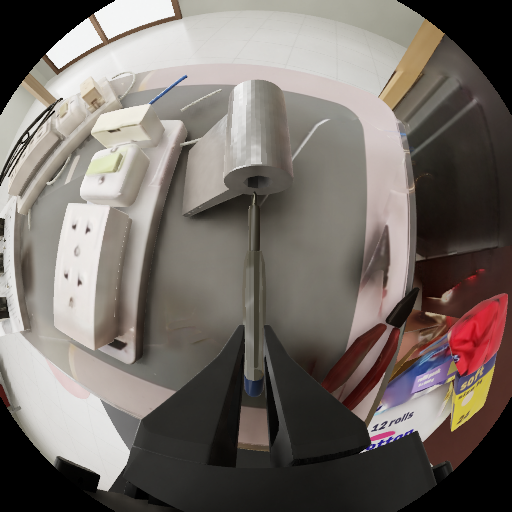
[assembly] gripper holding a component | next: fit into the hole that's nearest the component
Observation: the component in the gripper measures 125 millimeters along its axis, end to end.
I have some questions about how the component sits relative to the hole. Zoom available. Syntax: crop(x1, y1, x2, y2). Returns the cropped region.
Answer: crop(180, 150, 310, 280)
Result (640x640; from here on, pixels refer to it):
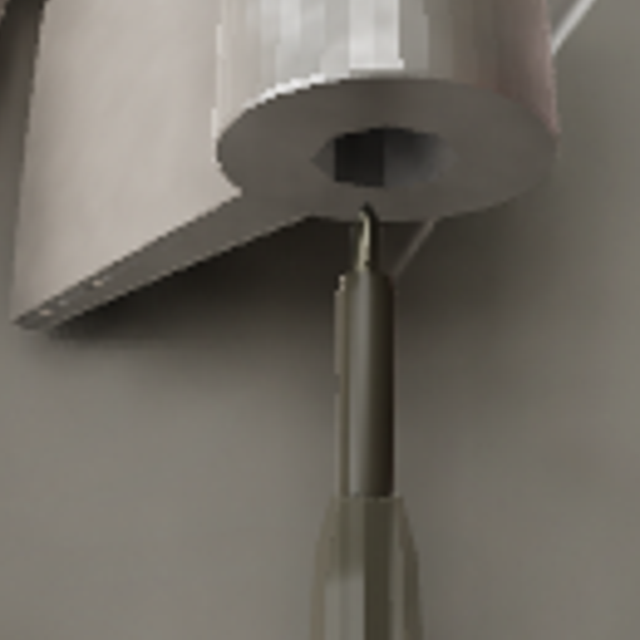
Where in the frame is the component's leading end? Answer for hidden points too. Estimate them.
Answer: (367, 196)
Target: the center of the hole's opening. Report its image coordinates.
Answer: (385, 159)
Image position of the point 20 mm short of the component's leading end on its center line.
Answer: (366, 395)
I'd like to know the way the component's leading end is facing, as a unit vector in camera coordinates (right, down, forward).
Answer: [0.00, -0.99, -0.15]
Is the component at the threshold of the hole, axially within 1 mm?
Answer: yes
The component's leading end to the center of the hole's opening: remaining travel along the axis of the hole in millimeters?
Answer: 0.3 mm
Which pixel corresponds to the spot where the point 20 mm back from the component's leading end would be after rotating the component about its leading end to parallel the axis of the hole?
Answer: (368, 390)
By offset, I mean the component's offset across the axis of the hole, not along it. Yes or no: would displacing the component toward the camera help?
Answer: Yes
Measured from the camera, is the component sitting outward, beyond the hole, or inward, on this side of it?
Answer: Outward
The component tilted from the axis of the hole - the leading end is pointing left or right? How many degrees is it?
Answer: right, 1°
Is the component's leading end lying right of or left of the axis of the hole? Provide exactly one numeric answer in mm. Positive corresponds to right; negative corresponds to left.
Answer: -1.8
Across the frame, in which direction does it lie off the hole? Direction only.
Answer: left
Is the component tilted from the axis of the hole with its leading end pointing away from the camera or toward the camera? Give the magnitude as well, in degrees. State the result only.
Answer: toward, 13°
